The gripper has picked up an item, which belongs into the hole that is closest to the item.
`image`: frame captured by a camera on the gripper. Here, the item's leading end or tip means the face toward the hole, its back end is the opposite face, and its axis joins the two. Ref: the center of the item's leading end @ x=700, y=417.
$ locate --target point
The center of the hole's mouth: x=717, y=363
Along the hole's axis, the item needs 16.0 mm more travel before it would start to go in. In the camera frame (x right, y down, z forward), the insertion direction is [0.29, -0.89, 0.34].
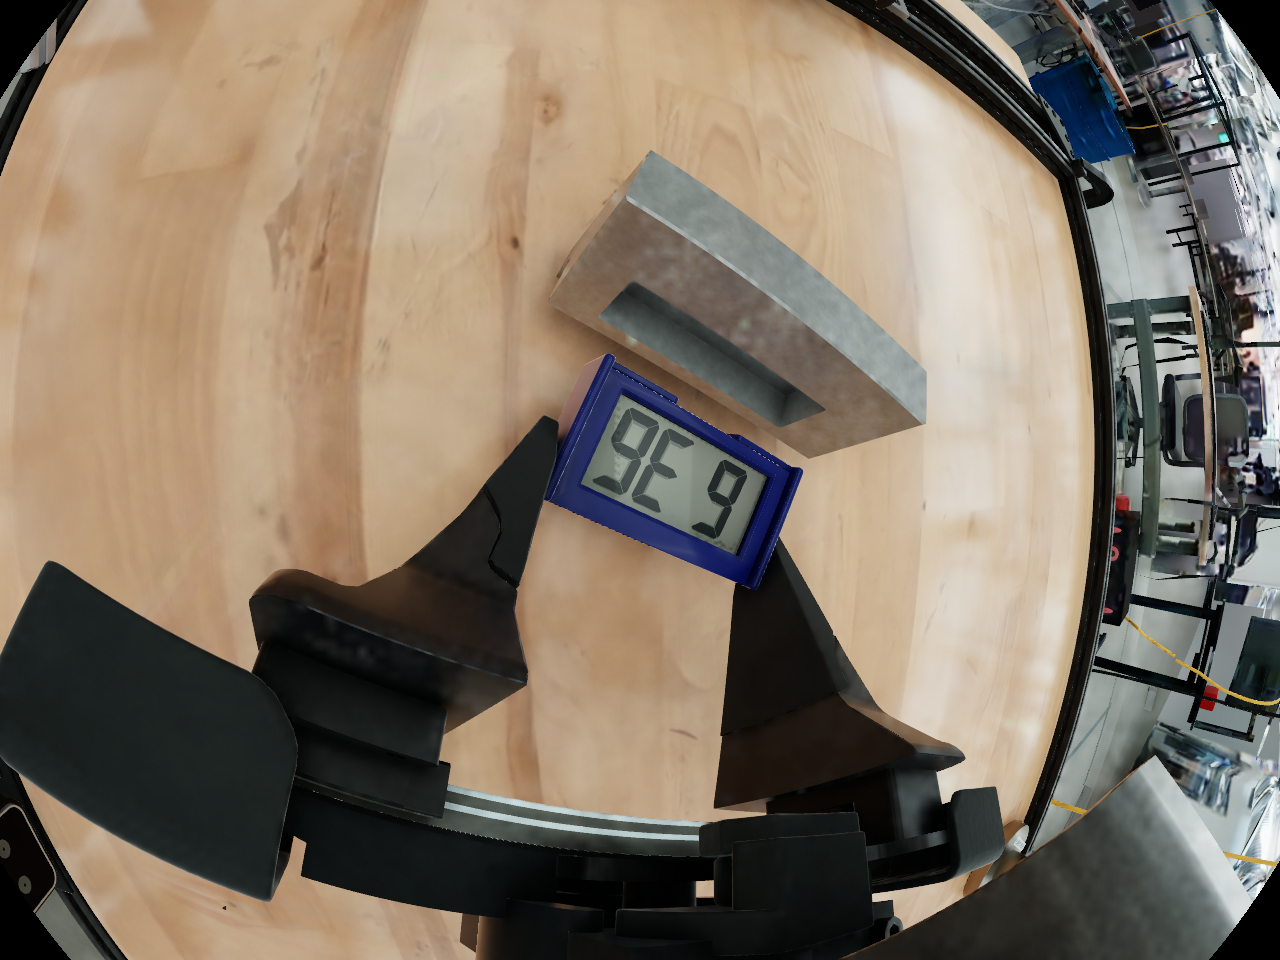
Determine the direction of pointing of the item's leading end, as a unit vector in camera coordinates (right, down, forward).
[0.40, -0.91, 0.11]
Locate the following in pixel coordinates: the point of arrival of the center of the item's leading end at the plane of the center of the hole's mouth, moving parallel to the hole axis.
x=714, y=366
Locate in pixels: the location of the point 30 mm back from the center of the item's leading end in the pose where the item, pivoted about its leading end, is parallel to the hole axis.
x=669, y=529
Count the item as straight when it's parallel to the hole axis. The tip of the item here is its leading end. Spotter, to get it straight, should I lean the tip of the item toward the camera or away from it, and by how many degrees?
Away from the camera, 13°
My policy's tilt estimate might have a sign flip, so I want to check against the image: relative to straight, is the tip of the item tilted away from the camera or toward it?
The tip is tilted toward the camera.
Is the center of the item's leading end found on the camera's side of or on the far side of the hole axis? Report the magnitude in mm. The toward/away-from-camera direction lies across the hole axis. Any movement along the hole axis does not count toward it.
Far side, 1.8 mm
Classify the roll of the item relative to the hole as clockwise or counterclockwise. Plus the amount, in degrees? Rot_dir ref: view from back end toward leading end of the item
Clockwise, 1 degree
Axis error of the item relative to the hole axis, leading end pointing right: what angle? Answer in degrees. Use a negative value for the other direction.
7
